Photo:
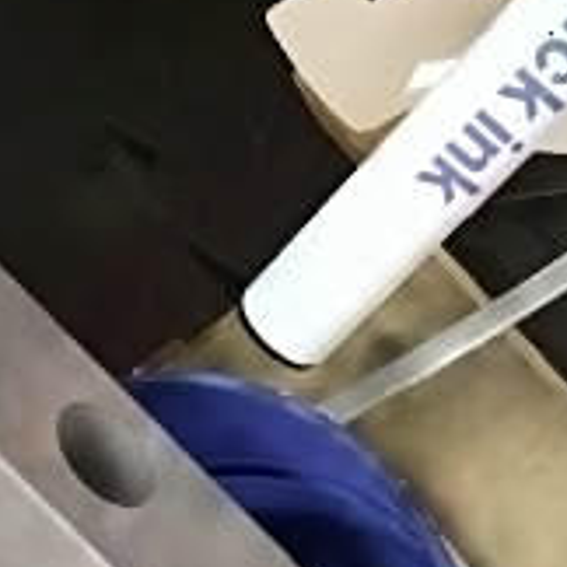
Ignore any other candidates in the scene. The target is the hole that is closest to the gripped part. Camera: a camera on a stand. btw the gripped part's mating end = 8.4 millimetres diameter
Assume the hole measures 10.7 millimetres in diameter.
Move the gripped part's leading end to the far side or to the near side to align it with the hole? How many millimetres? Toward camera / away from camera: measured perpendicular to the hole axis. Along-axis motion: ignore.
4.5 mm to the near side
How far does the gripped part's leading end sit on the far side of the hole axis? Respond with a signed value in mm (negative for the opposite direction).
4.5
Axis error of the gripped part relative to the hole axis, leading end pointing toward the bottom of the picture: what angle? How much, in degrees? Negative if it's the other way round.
5
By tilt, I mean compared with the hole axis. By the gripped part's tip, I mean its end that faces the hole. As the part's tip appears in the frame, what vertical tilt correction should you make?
Tip tilted up
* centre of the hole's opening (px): (107, 453)
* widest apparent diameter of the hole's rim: 126 px
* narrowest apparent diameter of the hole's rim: 71 px
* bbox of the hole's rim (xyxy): [56, 402, 155, 508]
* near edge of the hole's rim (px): (78, 478)
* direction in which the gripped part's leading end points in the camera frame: [-0.62, 0.68, 0.40]
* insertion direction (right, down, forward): [-0.68, 0.62, 0.39]
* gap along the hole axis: 16.6 mm
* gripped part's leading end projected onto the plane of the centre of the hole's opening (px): (142, 450)
